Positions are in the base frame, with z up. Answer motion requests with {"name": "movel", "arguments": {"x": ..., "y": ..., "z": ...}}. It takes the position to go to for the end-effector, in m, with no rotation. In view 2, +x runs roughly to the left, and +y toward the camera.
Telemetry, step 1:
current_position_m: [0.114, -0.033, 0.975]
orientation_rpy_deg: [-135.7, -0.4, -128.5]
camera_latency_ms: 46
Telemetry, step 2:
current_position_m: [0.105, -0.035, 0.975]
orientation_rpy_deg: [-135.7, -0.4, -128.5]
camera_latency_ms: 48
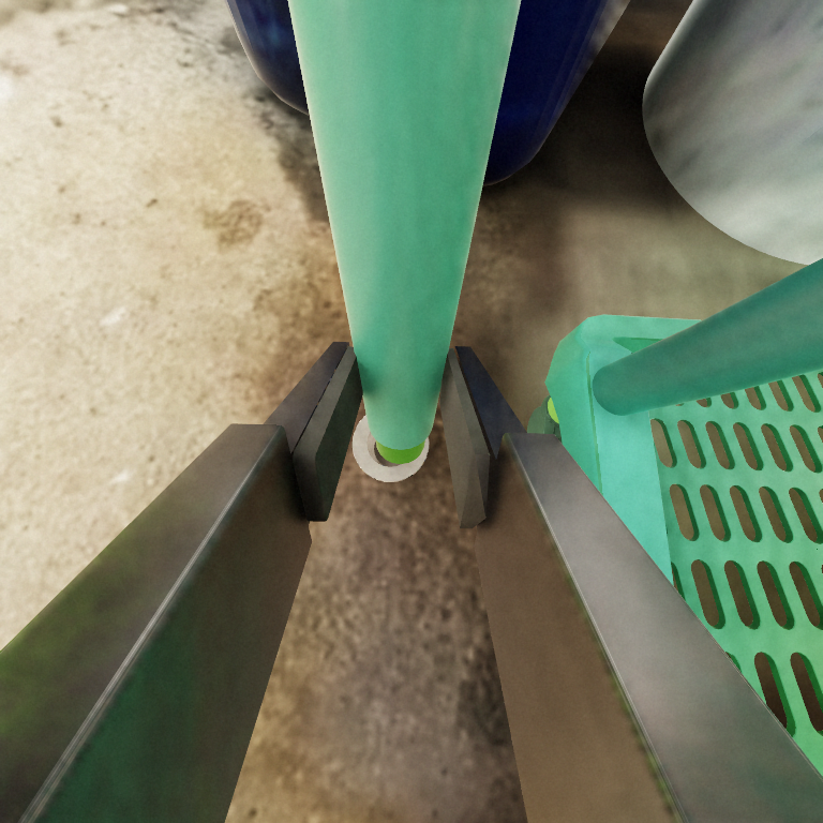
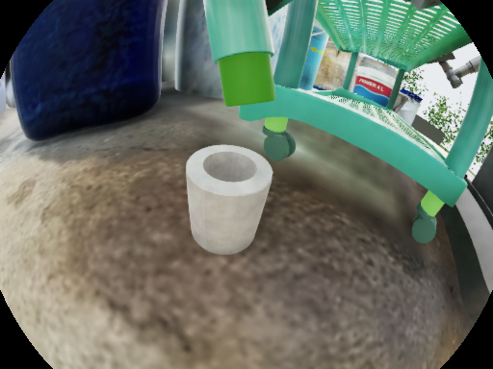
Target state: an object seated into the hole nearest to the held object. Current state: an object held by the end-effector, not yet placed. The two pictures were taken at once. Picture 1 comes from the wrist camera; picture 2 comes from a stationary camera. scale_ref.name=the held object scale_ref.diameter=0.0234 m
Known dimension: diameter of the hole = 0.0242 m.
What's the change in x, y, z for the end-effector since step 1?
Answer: [-0.009, -0.002, 0.000]
